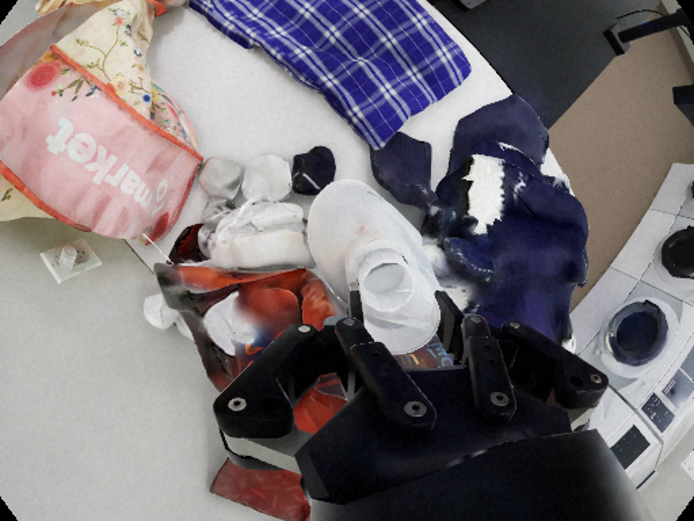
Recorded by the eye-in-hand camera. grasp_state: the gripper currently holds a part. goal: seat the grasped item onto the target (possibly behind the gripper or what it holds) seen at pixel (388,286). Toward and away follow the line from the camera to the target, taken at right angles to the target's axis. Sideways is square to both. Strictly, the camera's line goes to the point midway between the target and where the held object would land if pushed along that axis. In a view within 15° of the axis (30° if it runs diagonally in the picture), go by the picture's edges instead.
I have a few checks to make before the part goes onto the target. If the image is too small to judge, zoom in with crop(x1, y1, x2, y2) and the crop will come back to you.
crop(320, 230, 460, 370)
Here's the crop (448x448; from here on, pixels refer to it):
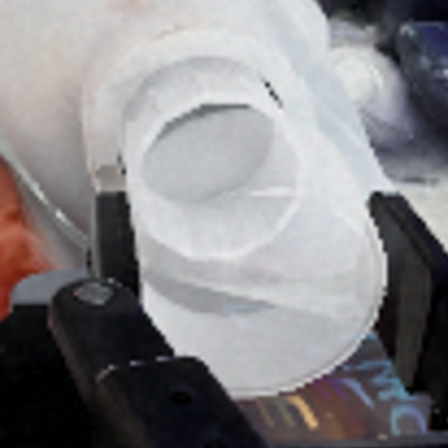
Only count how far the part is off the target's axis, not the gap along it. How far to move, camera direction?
3.6 mm away from the camera.
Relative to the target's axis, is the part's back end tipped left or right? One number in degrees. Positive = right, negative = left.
-4
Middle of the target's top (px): (220, 179)
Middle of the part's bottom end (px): (239, 220)
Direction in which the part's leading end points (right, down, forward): [0.00, -0.39, 0.92]
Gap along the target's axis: 30.4 mm
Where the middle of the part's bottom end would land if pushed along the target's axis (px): (215, 165)
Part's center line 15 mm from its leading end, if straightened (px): (254, 255)
